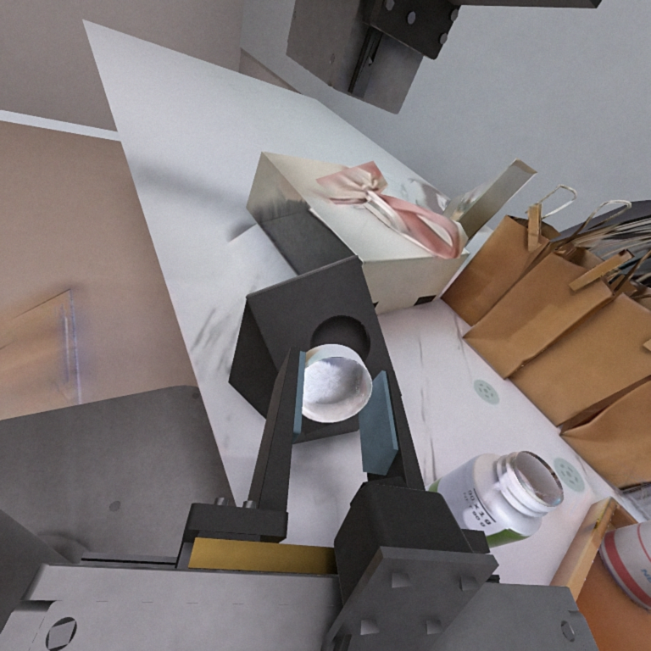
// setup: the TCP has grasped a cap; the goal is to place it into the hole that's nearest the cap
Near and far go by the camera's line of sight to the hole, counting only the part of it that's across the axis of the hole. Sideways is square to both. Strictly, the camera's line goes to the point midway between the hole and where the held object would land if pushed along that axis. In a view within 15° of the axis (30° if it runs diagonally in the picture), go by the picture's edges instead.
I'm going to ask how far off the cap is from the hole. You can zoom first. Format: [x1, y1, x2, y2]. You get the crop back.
[230, 270, 420, 460]
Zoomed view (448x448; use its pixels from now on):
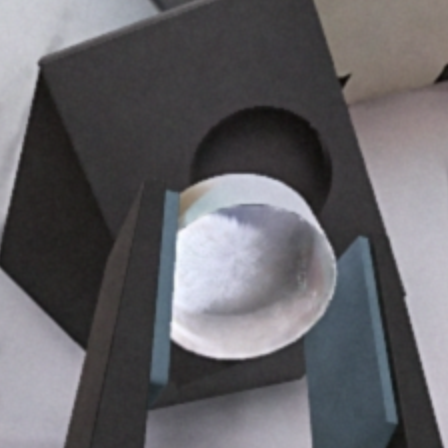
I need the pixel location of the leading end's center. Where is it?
[234, 247]
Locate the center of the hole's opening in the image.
[261, 178]
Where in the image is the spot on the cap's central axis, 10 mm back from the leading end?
[240, 275]
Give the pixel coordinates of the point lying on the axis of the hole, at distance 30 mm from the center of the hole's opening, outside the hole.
[287, 213]
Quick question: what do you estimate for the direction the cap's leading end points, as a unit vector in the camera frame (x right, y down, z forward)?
[-0.13, -0.43, 0.90]
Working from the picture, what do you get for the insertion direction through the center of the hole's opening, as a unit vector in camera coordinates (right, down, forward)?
[-0.15, -0.21, 0.97]
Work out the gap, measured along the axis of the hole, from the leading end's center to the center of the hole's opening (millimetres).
38.1
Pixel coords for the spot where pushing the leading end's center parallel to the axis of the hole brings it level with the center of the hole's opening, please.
[211, 195]
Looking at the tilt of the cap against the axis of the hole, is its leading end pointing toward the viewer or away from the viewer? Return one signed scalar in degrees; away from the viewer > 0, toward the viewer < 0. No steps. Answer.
-11.0
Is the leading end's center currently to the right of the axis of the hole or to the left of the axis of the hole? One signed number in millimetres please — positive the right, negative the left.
-14.4
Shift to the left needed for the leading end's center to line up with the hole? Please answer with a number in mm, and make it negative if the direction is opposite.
-14.4
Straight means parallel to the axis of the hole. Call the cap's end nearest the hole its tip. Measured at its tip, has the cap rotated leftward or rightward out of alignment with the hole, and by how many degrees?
Rightward, 6.7°
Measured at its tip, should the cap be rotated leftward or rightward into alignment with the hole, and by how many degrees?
Leftward, 6.7°
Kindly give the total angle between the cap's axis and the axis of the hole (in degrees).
12.8
